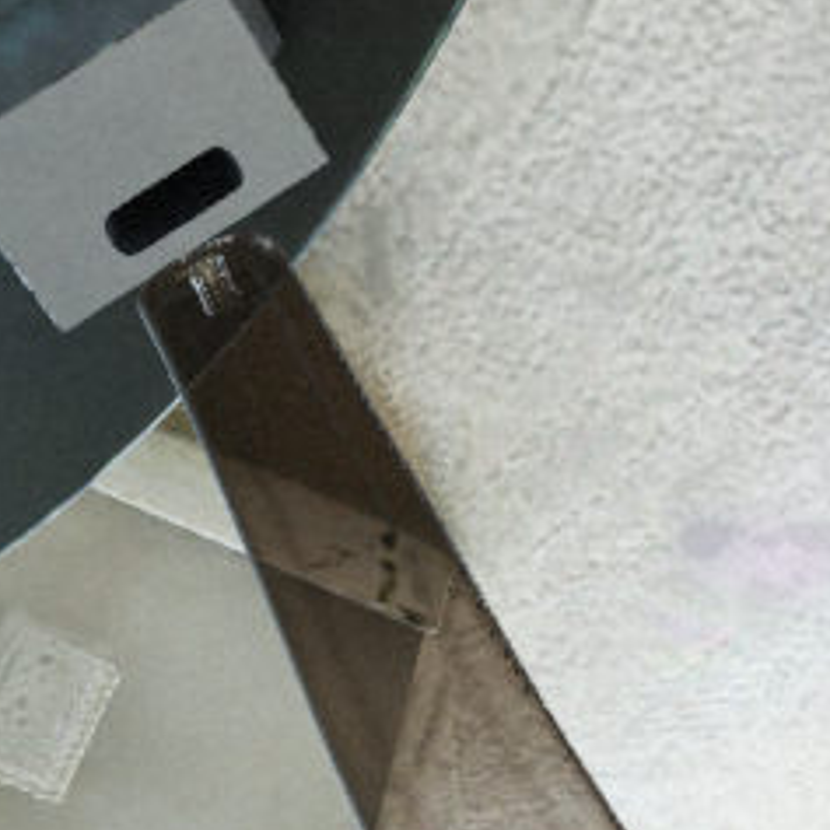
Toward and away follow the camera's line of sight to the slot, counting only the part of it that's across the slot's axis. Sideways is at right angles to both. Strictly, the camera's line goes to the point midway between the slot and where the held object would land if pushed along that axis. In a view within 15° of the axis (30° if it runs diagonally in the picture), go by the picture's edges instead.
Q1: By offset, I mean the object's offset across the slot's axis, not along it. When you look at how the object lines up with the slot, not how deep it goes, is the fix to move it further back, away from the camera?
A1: Yes
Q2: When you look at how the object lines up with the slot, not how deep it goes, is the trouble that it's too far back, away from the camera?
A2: No
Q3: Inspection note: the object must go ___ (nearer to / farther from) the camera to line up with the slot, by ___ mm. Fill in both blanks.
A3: Farther from, 2.4 mm
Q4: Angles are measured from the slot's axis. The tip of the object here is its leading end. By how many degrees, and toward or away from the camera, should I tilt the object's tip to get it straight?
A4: 5.0 degrees, toward the camera.
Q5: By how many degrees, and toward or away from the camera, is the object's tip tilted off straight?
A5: 5.0 degrees, away from the camera.
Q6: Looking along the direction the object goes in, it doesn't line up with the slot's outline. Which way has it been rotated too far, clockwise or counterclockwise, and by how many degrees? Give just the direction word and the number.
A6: clockwise 7.4
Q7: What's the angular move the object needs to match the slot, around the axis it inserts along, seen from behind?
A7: 7.4 degrees counterclockwise
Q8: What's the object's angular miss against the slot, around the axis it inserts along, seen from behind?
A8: 7.4 degrees clockwise
